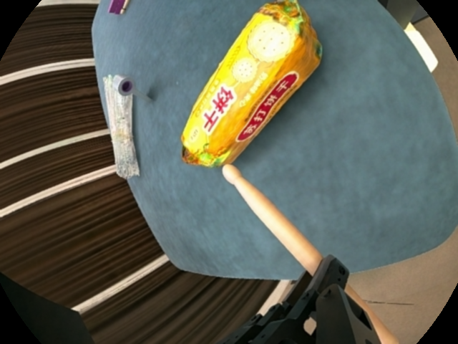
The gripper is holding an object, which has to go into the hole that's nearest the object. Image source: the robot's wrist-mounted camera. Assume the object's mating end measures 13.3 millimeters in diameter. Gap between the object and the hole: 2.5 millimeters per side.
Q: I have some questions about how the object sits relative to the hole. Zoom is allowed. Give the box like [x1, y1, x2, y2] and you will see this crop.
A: [90, 20, 310, 240]
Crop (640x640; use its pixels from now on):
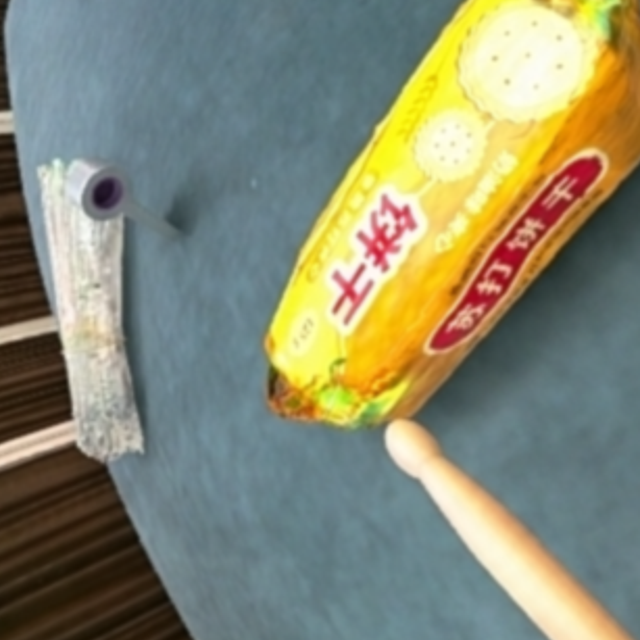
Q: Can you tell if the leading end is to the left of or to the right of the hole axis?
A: left
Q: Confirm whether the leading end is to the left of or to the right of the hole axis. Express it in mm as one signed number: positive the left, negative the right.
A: 2.8
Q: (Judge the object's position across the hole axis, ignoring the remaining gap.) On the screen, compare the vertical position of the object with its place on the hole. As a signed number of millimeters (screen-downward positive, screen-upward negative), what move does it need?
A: -5.1 mm
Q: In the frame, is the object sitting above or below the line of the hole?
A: Below
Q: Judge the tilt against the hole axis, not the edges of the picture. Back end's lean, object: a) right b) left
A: b
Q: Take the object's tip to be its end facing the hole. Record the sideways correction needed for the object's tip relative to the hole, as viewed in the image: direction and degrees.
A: Left, 11°
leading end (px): (391, 425)
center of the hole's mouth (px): (107, 194)
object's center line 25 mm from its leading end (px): (442, 479)
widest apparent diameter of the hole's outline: 31 px
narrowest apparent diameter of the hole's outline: 25 px
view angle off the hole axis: 25°
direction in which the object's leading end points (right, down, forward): [-0.59, -0.64, 0.49]
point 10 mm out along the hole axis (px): (112, 198)
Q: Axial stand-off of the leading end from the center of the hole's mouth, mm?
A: Hard to tell from this far: about 217 to 251 mm. A closer look would settle it.
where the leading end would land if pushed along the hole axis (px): (106, 203)
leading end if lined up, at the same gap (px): (397, 410)
